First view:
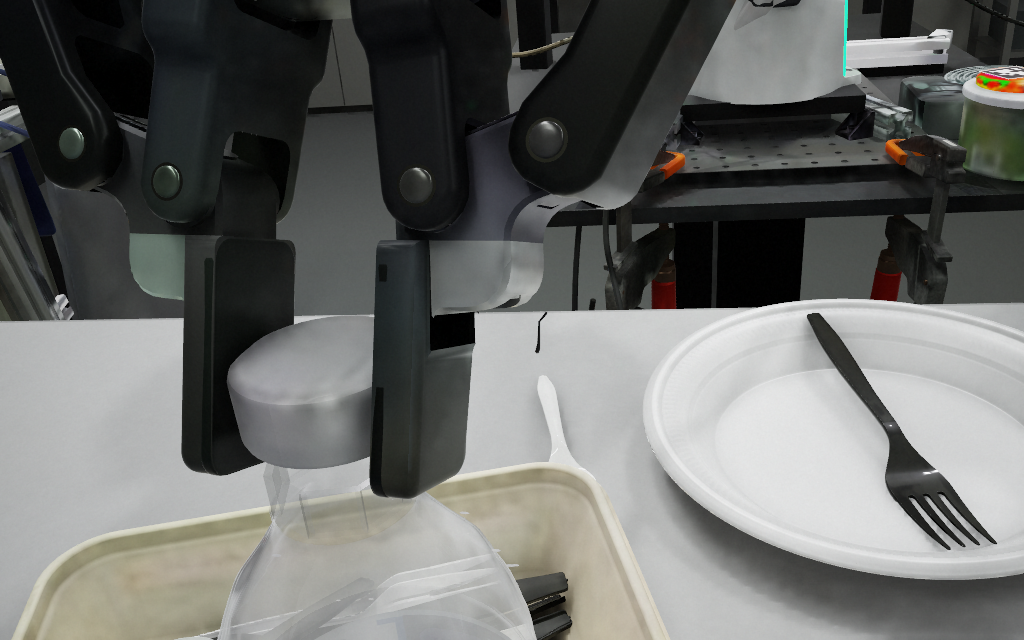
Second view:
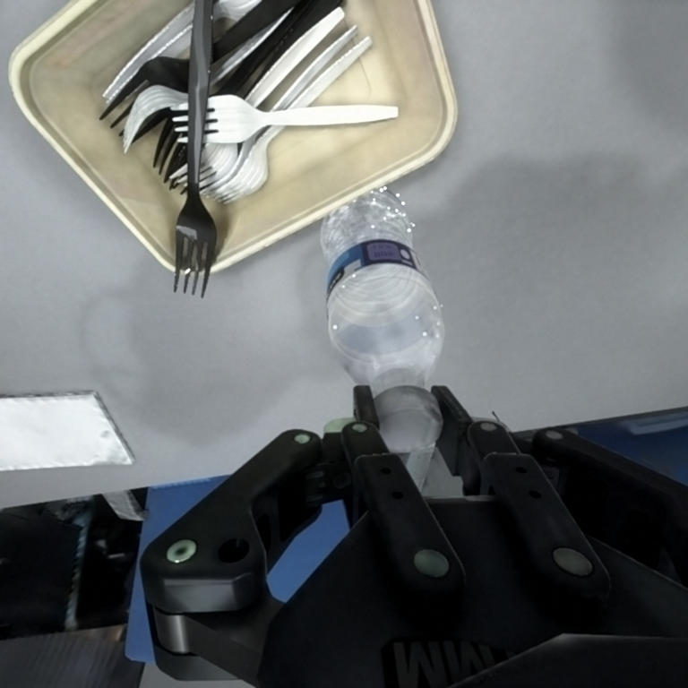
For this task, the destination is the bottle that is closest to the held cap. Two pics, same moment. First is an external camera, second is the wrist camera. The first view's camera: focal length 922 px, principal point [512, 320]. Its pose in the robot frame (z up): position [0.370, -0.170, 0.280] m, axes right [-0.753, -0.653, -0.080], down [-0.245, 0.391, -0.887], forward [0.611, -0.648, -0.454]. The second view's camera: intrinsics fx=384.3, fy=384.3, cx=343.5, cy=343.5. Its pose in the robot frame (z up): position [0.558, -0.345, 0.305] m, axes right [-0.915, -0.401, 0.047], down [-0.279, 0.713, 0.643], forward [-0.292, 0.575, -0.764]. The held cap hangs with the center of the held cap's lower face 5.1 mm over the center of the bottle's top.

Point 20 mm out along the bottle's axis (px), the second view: [409, 441]
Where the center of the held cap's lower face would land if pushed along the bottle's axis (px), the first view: [339, 444]
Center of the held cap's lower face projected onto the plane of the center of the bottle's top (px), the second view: [400, 399]
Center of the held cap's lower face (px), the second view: [402, 408]
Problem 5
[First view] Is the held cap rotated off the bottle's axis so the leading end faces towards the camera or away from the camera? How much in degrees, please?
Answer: Towards, 0.9°
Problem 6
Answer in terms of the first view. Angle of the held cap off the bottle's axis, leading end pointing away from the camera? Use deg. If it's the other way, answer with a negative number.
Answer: -0.9
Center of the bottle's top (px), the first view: [337, 451]
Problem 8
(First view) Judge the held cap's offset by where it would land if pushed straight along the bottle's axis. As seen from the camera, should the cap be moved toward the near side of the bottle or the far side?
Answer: near
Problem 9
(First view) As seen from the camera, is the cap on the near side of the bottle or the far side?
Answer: far
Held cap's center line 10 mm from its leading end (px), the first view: [323, 365]
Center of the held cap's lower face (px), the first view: [334, 418]
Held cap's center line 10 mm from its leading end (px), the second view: [406, 427]
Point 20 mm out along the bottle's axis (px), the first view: [315, 344]
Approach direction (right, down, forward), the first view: [0.08, 0.89, 0.45]
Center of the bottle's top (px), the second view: [401, 402]
